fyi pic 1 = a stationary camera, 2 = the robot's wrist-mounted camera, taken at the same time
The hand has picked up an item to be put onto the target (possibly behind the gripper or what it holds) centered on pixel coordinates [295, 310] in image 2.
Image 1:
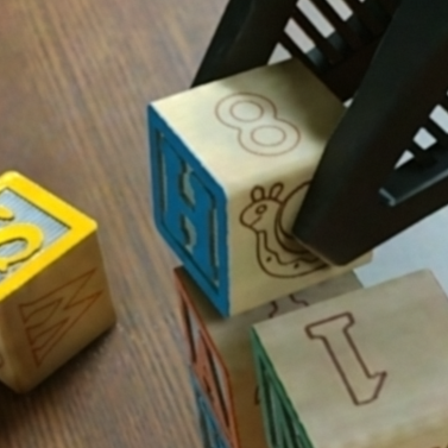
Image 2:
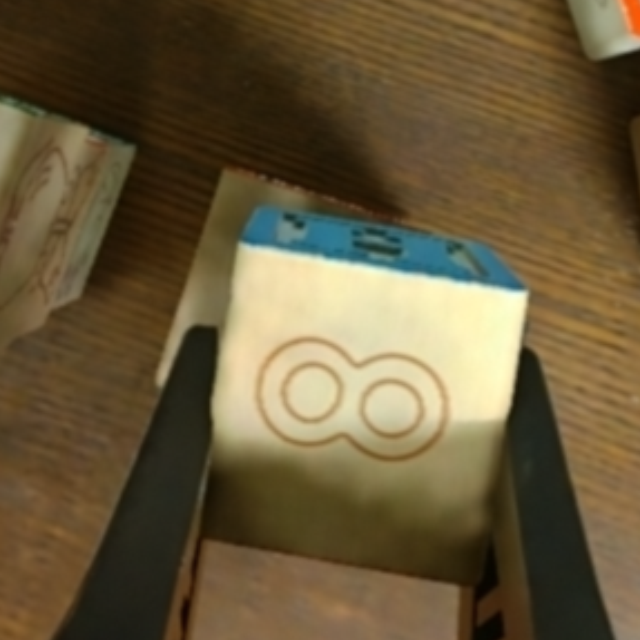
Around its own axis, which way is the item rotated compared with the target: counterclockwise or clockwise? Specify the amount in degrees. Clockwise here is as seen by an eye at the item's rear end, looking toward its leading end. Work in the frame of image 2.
8 degrees counterclockwise
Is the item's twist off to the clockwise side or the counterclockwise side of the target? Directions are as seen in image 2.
counterclockwise
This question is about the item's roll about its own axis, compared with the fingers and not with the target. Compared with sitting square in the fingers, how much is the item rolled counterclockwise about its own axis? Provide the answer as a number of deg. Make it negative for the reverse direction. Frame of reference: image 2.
-5
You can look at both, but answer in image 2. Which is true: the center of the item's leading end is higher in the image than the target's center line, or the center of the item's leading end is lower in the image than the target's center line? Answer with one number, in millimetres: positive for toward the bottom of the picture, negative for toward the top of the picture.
3.5
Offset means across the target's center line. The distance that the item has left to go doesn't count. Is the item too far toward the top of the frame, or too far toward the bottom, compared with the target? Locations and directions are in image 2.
Too far toward the bottom
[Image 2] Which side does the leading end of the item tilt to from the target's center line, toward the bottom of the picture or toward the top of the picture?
up
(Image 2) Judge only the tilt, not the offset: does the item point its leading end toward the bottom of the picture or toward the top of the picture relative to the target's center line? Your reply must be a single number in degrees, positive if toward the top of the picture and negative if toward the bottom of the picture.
6
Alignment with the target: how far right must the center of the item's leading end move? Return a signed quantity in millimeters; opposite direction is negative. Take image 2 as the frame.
-7.5
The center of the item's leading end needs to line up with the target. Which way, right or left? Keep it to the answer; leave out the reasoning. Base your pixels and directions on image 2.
left
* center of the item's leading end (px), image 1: (261, 247)
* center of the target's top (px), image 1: (274, 288)
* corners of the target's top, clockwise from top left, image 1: (170, 264), (319, 213), (383, 314), (224, 371)
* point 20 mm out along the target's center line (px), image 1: (263, 209)
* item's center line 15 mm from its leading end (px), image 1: (261, 183)
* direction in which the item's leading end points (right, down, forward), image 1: [0.00, 0.76, 0.65]
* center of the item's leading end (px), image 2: (353, 340)
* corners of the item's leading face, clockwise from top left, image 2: (258, 204), (486, 243), (449, 478), (219, 437)
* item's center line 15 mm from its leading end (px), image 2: (356, 373)
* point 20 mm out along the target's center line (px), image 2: (291, 329)
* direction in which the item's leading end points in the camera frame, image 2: [0.03, 0.04, 1.00]
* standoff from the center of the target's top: 3.0 mm
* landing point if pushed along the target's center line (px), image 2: (352, 337)
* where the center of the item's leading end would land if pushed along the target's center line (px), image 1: (263, 258)
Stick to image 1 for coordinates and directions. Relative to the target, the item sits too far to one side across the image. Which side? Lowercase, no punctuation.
left
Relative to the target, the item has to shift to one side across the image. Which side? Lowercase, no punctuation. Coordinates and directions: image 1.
right
